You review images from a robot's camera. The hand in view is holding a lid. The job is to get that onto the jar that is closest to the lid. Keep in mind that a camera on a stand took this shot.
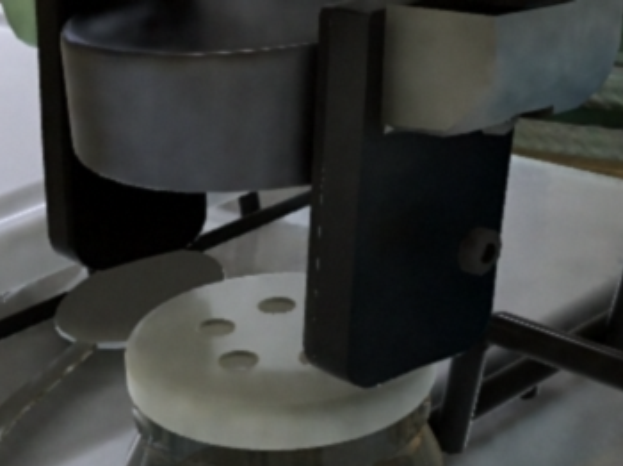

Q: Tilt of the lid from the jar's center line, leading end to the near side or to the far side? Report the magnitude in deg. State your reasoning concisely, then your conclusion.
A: Leading end at (262, 127)
10 mm back along its center line: (258, 38)
If it were straight, that would be at (259, 38)
The difference has a component of 0.3 px to the far side
At about 2.38 px/mm, that's 0.3 / 2.38 = 0.1 mm
Its top leans asin(0.1 / 10) = 1° that way, so its leading end points to the near side
=> 1 deg to the near side

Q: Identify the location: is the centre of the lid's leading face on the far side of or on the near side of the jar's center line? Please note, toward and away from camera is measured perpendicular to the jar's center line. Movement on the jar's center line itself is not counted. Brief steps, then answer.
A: Leading end at (262, 127), jar at (277, 333)
Gap along the axis ≈ 27.2 mm
Pushed straight on, it lands at (267, 340)
Its miss has a component of 6.9 px to the near side
Scale that way ≈ 3.56 px/mm
Offset = 6.9 / 3.56 = 1.9 mm
=> Near side

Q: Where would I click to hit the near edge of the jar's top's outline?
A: (279, 410)

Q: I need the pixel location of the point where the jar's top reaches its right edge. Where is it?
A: (437, 325)

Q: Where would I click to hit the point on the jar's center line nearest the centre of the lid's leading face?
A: (272, 121)
